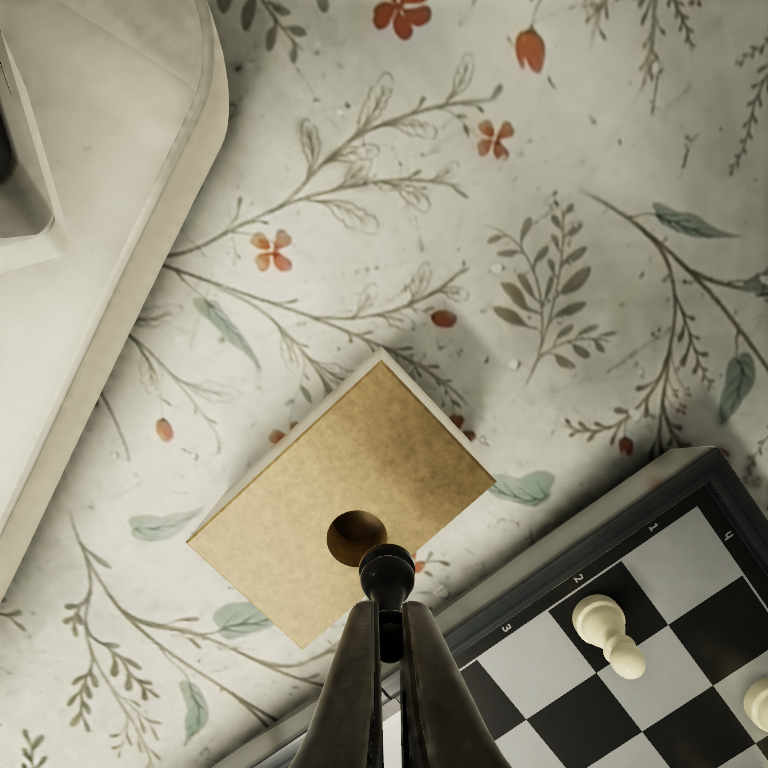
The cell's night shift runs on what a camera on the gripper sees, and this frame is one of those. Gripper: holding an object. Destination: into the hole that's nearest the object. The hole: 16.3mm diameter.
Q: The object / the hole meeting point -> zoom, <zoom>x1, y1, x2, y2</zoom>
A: <zoom>240, 440, 510, 710</zoom>
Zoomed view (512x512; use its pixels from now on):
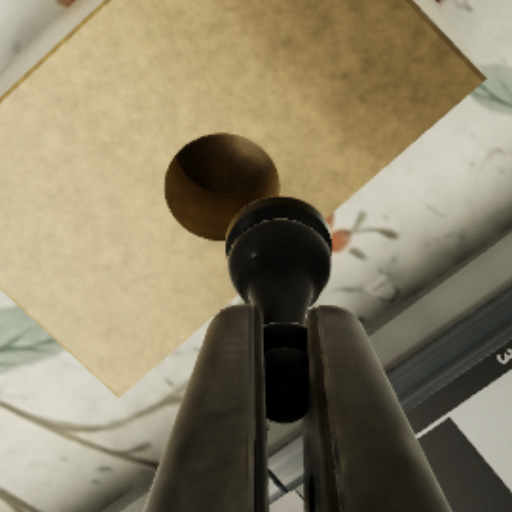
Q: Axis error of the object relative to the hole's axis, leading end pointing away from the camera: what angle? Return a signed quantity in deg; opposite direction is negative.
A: -10
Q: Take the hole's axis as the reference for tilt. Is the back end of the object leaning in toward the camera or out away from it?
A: away
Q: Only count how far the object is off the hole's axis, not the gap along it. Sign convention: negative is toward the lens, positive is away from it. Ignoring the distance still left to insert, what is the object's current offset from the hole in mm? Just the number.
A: -5.4
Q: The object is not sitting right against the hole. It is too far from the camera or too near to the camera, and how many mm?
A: Too near to the camera, by 5.4 mm.
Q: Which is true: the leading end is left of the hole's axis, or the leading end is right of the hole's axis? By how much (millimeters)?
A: Right, 7.4 mm
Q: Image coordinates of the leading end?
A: (278, 237)
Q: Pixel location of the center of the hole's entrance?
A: (222, 187)
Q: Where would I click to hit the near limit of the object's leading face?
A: (280, 193)
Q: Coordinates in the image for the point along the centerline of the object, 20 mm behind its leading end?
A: (283, 378)
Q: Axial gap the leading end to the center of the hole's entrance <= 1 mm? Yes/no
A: No
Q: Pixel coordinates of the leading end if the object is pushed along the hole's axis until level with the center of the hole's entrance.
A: (275, 153)
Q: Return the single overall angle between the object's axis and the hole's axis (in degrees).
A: 10 deg
